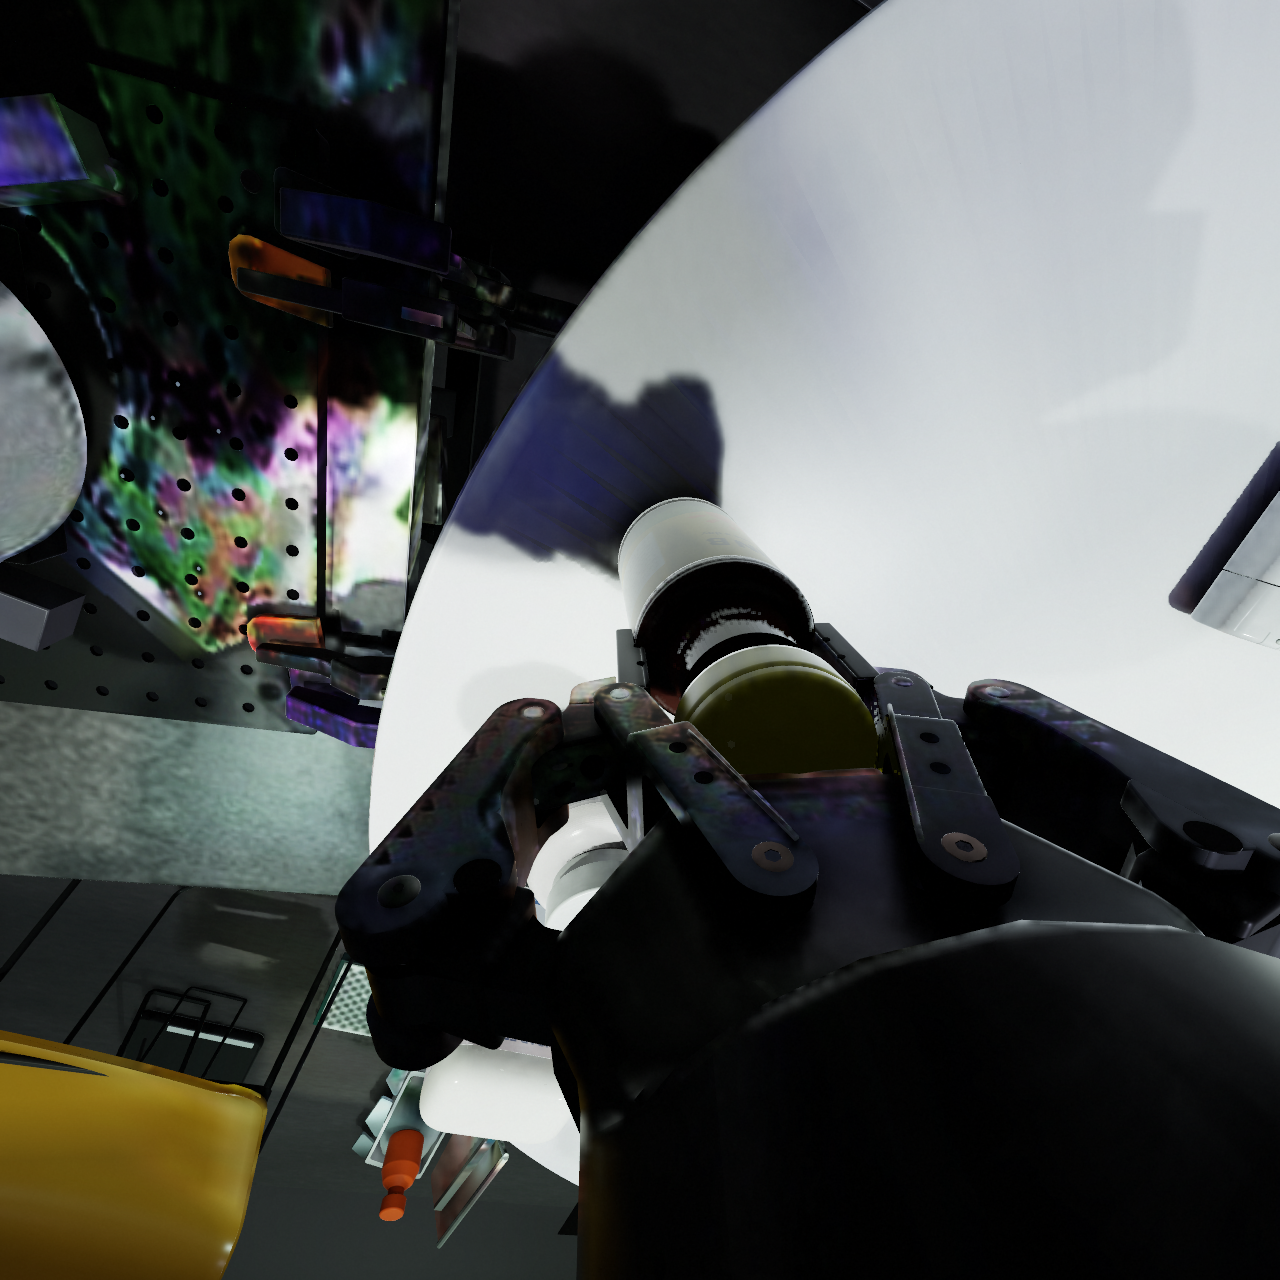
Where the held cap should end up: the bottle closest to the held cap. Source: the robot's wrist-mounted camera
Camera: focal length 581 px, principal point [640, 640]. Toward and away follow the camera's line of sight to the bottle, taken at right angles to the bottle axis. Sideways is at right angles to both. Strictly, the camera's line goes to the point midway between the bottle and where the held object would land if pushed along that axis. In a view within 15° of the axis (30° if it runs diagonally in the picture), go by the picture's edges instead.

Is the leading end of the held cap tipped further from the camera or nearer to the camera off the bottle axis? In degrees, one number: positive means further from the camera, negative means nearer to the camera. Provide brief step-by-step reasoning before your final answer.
If it were straight, the held cap would be seen about 38° from end-on
It's seen about 35° from end-on
Its back end leans 38 - 35 = 3° nearer to the camera, so its leading end points further from the camera
Answer: 3
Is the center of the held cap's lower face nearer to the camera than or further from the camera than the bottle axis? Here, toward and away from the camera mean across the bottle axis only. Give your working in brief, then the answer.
Leading end at [762, 727], bottle at [749, 694]
Gap along the axis ≈ 10.8 mm
Pushed straight on, it lands at [749, 701]
Its miss has a component of 6.0 px further from the camera
Scale that way ≈ 3.53 px/mm
Offset = 6.0 / 3.53 = 1.7 mm
Answer: further
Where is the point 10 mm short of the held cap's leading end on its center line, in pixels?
[774, 753]
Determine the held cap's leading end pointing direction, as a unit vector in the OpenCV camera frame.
[-0.06, -0.39, 0.92]
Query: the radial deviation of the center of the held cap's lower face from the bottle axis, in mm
1.8
